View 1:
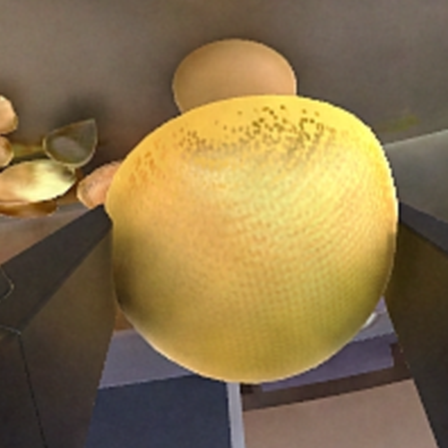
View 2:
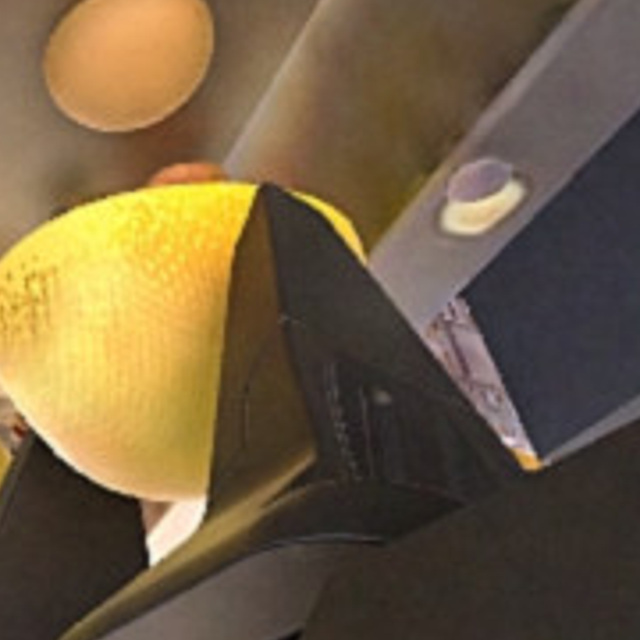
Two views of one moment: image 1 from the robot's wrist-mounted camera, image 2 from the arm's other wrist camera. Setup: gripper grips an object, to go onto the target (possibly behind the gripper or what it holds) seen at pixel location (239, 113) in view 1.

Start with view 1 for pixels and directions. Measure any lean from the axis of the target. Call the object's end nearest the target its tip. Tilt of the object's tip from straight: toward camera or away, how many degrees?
Toward, 3°
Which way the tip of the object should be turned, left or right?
It should be turned to the left.
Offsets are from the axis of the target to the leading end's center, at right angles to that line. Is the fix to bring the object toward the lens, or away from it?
Away from the lens, 2.4 mm.
